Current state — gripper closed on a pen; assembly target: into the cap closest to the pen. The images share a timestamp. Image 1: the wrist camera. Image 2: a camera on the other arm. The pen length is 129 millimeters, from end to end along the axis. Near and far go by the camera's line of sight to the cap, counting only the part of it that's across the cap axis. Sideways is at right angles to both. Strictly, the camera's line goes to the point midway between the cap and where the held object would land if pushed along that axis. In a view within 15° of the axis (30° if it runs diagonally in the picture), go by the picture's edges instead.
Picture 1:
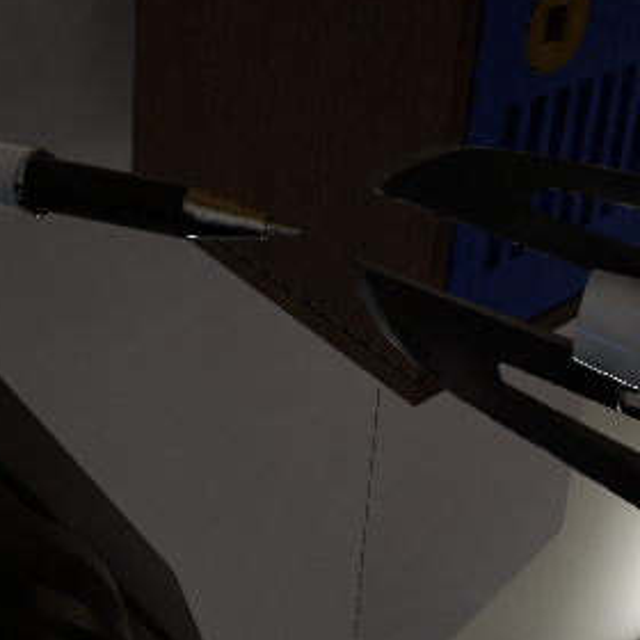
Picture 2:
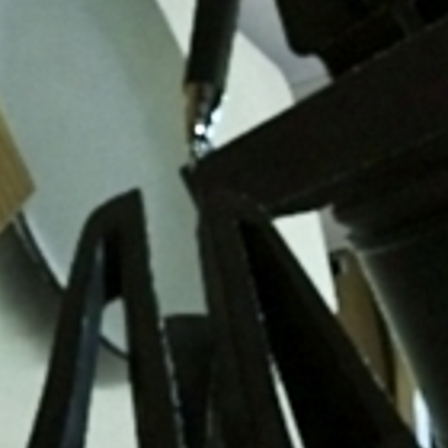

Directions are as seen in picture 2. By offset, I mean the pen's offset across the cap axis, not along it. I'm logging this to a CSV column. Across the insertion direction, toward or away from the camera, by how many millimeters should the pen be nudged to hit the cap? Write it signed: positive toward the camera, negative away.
4.1
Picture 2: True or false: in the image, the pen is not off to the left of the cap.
True
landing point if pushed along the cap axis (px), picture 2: (202, 331)
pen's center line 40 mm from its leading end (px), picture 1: (20, 178)
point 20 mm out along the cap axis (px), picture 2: (173, 180)
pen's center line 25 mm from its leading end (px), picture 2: (214, 24)
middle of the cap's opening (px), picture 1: (587, 313)
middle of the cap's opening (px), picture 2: (182, 324)
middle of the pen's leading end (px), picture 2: (191, 171)
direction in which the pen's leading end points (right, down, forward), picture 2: [-0.18, 0.88, -0.43]
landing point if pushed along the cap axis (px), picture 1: (572, 345)
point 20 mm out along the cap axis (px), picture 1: (353, 223)
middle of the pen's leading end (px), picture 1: (303, 234)
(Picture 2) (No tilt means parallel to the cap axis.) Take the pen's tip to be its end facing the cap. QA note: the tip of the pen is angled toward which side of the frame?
Left
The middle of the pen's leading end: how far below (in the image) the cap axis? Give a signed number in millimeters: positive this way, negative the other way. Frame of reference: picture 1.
3.1
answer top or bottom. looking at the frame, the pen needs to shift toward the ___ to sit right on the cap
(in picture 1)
top
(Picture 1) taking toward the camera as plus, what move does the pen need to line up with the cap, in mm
-3.7 mm
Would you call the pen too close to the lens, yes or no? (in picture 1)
Yes
